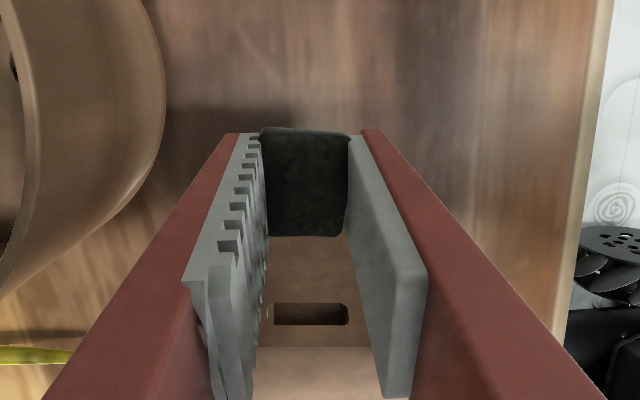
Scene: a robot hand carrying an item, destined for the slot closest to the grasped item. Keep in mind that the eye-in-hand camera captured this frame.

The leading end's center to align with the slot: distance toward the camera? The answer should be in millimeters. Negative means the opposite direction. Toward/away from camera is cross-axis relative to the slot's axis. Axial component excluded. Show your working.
Leading end at (302, 234), slot at (307, 313)
Gap along the axis ≈ 17.2 mm
Pushed straight in, it lands at (300, 299)
Its miss has a component of 14.0 px away from the camera
Scale that way ≈ 3.34 px/mm
Offset = 14.0 / 3.34 = 4.2 mm
Final answer: 4.2
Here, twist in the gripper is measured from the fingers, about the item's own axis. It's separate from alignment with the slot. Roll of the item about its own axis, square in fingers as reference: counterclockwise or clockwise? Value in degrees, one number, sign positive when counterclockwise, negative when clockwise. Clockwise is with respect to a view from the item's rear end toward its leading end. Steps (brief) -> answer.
Across its leading end, its midline runs from (263, 233) to (341, 236)
Square in the fingers, that would run from (263, 233) to (341, 235)
So it's rolled about 1° clockwise
Final answer: -1
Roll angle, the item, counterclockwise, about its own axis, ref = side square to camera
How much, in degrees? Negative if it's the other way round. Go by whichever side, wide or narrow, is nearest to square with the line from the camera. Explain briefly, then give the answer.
Across its leading end, its midline runs from (263, 233) to (341, 236)
Square to the camera, that would run from (263, 232) to (341, 236)
So it's rolled about 2° counterclockwise
Final answer: 2
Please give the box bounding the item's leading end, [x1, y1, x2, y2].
[262, 227, 341, 242]
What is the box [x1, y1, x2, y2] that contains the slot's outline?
[265, 302, 350, 325]
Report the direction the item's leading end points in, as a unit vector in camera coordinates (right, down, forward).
[-0.07, 0.89, 0.46]
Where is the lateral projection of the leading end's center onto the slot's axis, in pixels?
(311, 247)
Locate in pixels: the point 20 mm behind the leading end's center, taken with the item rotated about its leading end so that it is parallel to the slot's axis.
(306, 139)
